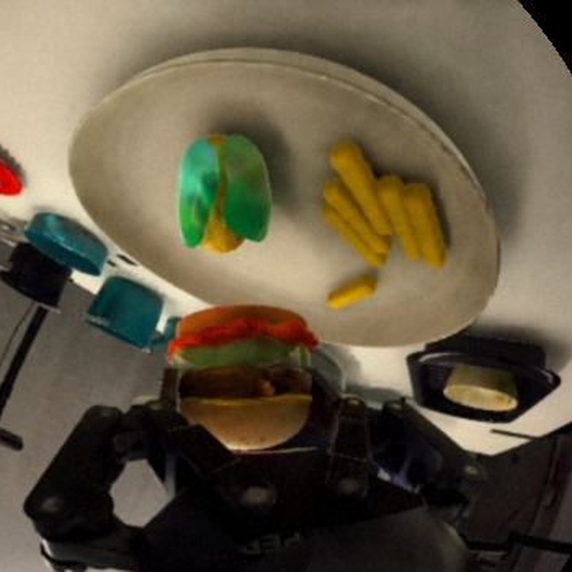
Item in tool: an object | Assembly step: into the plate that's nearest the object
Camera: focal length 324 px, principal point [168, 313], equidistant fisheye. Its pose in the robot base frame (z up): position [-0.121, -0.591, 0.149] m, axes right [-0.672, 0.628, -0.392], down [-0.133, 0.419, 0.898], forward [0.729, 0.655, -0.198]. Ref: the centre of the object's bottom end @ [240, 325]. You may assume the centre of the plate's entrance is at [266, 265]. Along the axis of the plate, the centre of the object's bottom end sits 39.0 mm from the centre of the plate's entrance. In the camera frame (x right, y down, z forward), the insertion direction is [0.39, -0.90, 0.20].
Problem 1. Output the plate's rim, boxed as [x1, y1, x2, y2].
[70, 66, 493, 346]
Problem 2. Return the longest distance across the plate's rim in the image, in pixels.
441
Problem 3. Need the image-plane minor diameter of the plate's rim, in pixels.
248
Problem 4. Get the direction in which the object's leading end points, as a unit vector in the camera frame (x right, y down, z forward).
[0.03, -0.95, 0.31]
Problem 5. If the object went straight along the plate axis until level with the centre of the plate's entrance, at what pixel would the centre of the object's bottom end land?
[262, 263]
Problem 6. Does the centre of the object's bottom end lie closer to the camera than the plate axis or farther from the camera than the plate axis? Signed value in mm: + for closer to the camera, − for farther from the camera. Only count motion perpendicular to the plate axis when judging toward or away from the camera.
1
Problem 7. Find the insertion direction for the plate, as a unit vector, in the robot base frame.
[0.00, 0.00, -1.00]
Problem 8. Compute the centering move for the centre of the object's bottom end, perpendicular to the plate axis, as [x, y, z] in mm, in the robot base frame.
[-1.4, 2.6, 0.0]
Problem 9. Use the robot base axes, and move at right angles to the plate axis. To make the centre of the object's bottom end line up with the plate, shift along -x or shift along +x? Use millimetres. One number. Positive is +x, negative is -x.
-1
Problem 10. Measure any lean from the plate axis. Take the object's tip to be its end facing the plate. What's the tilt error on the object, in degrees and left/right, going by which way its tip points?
22° left
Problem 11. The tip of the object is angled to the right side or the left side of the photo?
It is angled to the left side.
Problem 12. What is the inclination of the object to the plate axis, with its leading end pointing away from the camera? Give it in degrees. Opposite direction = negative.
3
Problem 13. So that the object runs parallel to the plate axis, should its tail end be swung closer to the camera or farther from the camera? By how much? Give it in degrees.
3 degrees farther
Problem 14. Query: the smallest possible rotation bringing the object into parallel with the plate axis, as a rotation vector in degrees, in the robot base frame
[10, 20, 0]
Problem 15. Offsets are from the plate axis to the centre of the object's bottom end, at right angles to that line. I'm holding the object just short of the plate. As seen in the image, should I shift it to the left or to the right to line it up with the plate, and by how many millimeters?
To the right, 3 mm
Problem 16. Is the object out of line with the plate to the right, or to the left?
left
